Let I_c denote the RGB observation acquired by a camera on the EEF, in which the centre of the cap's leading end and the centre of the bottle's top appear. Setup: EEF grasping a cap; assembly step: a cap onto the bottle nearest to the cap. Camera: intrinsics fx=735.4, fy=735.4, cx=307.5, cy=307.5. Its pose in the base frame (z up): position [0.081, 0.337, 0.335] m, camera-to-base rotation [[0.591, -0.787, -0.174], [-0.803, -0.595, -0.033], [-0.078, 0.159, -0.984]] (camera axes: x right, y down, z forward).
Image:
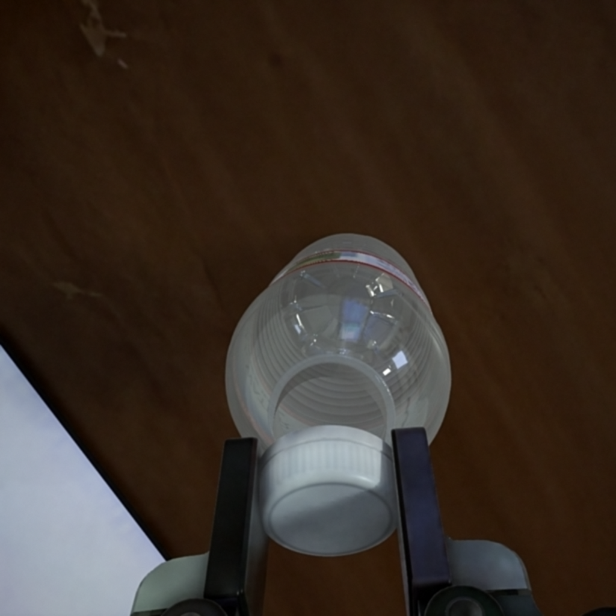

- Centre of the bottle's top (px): [328, 431]
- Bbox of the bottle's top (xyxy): [272, 376, 386, 485]
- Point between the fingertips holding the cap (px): [328, 464]
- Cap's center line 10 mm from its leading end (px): [329, 512]
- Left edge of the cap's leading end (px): [257, 467]
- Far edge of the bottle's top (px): [321, 485]
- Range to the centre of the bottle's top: 16.2 cm
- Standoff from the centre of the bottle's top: 10.3 mm
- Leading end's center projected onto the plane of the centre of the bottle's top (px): [330, 452]
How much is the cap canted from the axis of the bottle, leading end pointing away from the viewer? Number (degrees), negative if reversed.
-31
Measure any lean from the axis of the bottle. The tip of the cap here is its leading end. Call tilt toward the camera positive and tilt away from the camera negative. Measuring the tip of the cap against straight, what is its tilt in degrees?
+31°
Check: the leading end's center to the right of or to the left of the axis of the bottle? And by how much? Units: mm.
1.1 mm right
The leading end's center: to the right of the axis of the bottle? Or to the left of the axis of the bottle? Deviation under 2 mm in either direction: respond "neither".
neither
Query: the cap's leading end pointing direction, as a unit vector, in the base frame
[0.37, 0.36, -0.85]
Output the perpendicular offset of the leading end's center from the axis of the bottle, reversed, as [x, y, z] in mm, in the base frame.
[3.5, 3.2, 0.0]
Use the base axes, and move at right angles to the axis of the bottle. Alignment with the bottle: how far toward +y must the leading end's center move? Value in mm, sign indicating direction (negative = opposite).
3.2
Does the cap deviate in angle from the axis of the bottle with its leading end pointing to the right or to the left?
Left
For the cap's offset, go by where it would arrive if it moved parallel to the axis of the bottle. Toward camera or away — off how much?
4.7 mm away from the camera.
